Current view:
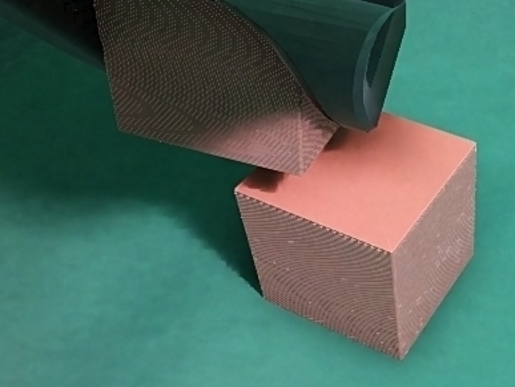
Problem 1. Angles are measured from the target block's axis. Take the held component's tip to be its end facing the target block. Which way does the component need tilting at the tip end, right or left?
Right

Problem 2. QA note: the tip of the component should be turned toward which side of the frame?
Right

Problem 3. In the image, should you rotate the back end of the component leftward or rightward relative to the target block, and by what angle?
Leftward, 7°

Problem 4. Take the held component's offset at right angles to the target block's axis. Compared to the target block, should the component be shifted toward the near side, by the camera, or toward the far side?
Toward the near side, 7.9 mm.

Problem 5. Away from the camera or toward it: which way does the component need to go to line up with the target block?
toward

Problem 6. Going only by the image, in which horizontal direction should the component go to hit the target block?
Rightward

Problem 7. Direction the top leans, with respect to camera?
Away from the camera.

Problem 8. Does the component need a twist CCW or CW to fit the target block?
It needs a 12° twist CW.

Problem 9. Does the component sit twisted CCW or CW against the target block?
It sits twisted 12° CCW.
